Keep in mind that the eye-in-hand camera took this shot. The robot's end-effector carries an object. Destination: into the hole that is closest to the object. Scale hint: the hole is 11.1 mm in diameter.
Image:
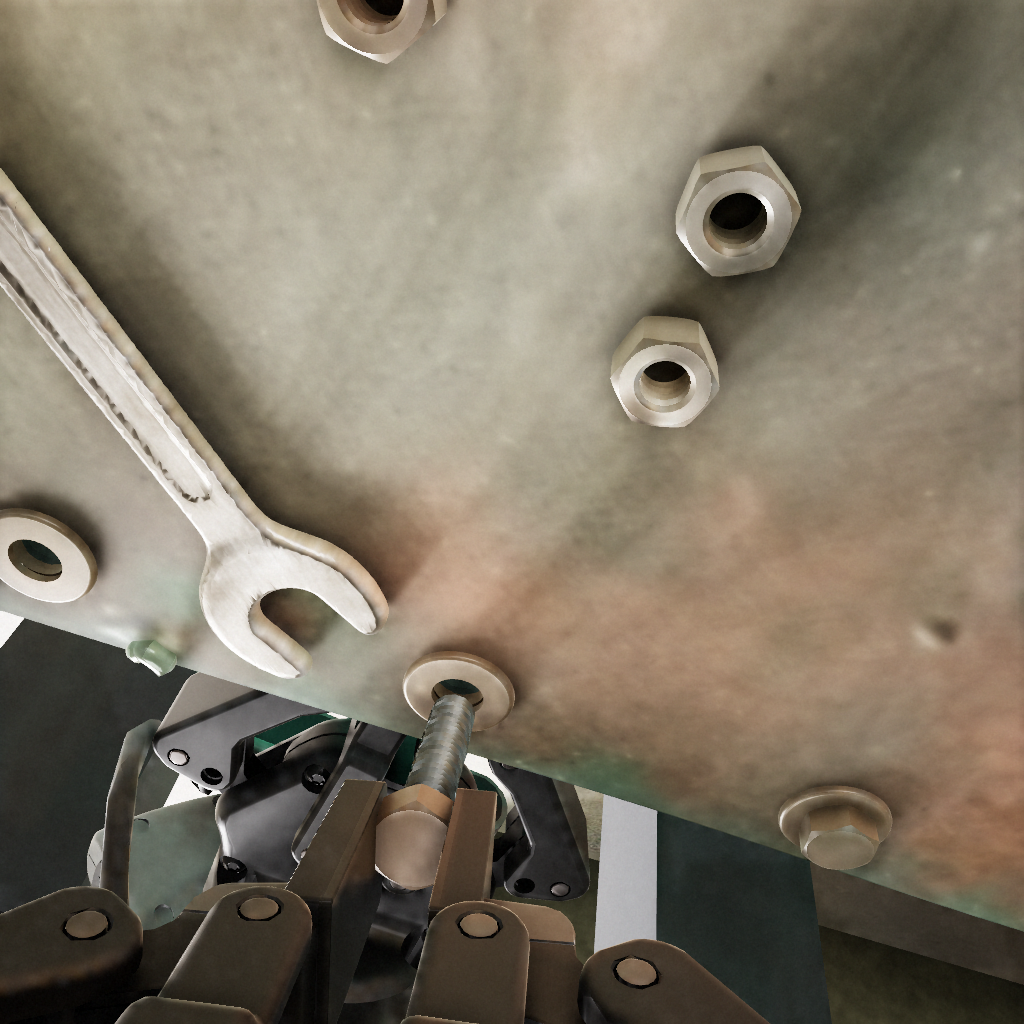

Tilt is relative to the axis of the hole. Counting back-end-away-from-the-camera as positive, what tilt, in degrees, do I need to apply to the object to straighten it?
22 degrees
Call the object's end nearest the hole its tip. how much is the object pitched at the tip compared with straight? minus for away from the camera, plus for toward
-22°
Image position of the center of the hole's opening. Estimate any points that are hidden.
(457, 696)
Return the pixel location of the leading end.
(453, 712)
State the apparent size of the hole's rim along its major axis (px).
53 px
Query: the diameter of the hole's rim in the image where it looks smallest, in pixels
35 px
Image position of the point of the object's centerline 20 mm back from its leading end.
(438, 762)
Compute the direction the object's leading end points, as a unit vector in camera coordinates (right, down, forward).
[0.08, -0.26, 0.96]
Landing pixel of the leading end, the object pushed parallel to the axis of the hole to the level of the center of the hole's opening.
(457, 694)
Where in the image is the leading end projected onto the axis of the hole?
(453, 715)
